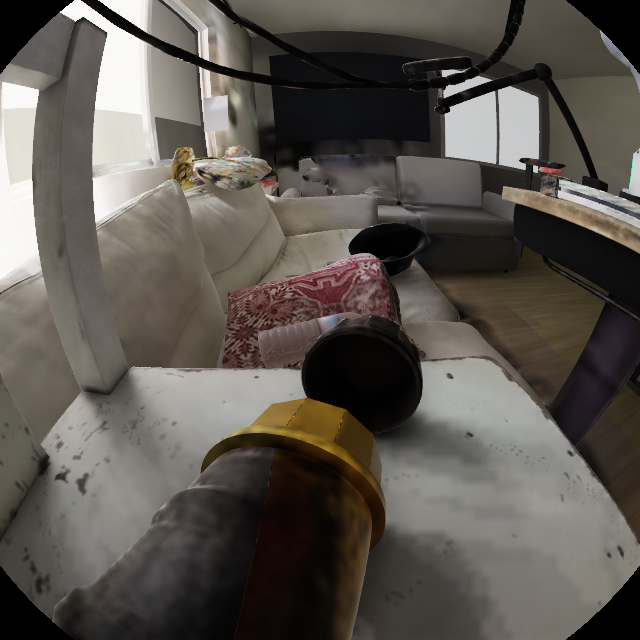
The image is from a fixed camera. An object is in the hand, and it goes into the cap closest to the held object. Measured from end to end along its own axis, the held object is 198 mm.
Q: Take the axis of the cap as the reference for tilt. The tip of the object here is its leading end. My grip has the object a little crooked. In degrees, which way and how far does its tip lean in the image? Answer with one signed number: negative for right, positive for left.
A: 2°
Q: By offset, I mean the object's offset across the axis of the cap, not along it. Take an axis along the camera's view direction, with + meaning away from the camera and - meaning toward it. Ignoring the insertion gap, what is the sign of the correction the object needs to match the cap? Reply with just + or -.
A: -
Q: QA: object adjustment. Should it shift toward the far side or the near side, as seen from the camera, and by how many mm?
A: Near side, 8.9 mm
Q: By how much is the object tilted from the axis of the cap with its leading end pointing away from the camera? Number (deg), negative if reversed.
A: 15
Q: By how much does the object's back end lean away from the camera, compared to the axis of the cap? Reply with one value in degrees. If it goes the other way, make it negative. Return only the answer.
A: -15
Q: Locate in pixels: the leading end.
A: [310, 460]
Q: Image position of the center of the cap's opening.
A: [358, 387]
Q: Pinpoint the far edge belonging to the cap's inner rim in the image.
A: [340, 424]
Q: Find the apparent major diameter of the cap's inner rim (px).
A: 113
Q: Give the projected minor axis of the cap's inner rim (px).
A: 92
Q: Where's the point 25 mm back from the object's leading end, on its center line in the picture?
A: [286, 512]
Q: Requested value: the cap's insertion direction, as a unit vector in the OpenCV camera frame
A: [0.34, -0.33, 0.88]
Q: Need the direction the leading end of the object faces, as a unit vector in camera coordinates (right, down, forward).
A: [0.22, -0.12, 0.97]
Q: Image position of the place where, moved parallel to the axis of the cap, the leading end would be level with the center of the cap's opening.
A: [342, 398]
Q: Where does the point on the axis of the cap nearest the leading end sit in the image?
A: [330, 451]
